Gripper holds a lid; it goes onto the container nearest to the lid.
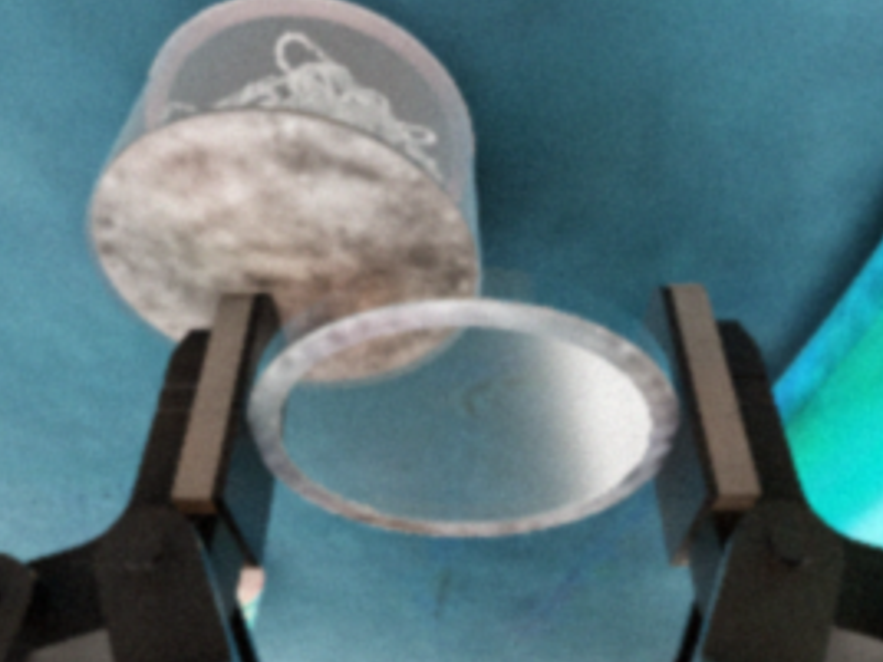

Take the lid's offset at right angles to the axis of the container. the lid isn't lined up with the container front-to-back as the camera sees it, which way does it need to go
forward, toward the camera

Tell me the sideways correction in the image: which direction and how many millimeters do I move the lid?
Left, 27.6 mm
